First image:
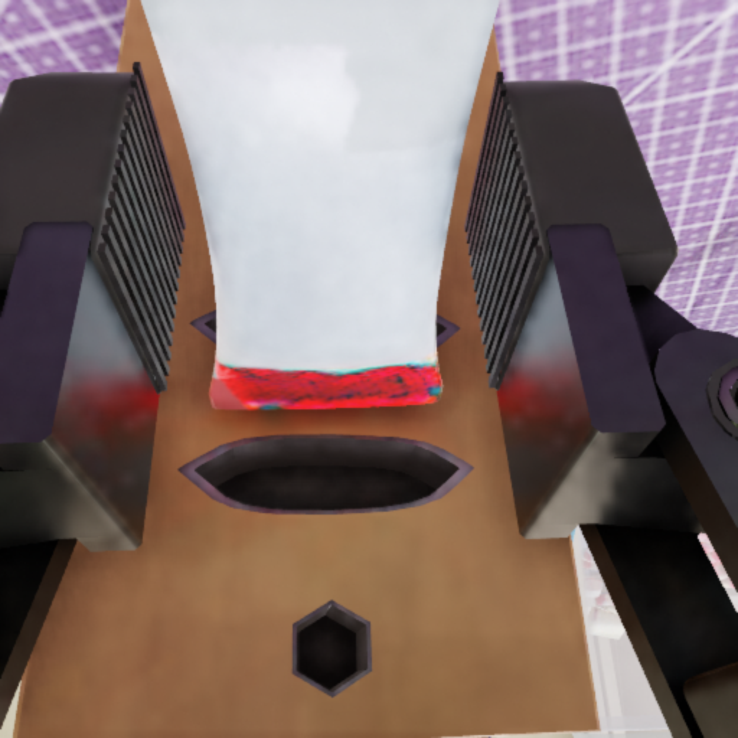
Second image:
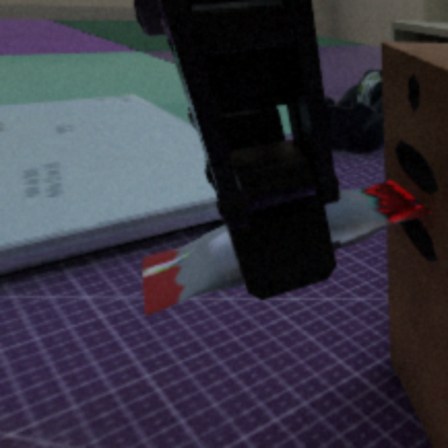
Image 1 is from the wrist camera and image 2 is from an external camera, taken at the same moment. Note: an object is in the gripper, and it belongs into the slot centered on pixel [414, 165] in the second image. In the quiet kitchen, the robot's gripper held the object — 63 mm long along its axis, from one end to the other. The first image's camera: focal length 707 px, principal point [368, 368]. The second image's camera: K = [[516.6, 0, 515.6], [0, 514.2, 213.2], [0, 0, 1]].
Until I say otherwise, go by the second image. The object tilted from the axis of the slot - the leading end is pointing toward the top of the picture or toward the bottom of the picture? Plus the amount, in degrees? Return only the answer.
Up, 12°
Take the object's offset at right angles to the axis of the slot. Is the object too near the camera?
No
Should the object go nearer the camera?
Yes
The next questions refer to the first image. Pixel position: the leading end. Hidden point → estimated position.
[326, 405]
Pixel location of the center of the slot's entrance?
[330, 473]
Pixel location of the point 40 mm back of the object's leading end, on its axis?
[321, 120]
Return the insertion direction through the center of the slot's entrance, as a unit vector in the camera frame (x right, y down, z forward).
[-0.12, 0.42, 0.90]
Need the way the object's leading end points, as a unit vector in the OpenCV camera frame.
[-0.04, 0.58, 0.81]
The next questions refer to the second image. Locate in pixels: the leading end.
[410, 195]
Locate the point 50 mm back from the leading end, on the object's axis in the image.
[208, 264]
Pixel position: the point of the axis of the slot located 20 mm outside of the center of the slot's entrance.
[336, 172]
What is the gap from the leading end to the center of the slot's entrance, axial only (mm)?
1.3 mm
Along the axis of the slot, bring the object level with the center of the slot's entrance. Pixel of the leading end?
[414, 194]
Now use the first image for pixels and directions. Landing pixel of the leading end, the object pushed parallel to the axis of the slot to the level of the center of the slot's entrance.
[326, 409]
